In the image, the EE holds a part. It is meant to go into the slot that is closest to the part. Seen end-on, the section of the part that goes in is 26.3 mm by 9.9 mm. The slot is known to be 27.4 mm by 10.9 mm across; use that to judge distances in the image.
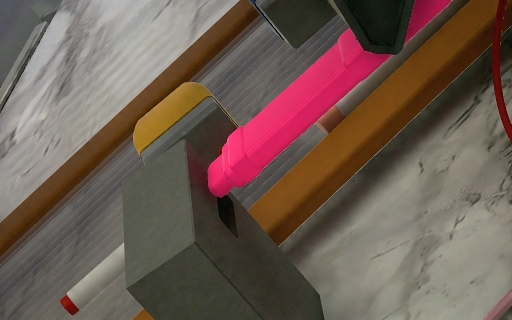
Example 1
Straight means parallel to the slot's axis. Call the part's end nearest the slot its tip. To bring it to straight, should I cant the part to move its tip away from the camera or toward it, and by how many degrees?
Tip toward the camera, 2°
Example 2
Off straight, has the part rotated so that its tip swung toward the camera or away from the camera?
Away from the camera
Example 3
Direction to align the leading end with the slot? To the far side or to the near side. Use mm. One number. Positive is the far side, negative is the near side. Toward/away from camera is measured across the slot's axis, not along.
+1.2
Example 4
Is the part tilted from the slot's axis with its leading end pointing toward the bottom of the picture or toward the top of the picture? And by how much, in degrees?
down, 7°
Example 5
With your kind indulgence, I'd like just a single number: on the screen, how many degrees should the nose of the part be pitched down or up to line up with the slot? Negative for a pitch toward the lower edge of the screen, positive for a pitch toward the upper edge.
+7°
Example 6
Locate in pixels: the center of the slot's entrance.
(226,209)
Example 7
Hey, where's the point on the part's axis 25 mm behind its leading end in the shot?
(264,138)
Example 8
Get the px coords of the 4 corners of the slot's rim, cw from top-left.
(214,180), (233,201), (238,240), (219,218)
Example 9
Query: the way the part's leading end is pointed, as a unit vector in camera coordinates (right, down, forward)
[-0.72, 0.64, 0.26]
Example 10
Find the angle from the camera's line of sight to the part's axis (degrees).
74°
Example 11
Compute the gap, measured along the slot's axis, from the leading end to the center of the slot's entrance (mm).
1.1 mm
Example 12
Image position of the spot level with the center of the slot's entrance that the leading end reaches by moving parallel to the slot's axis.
(209,186)
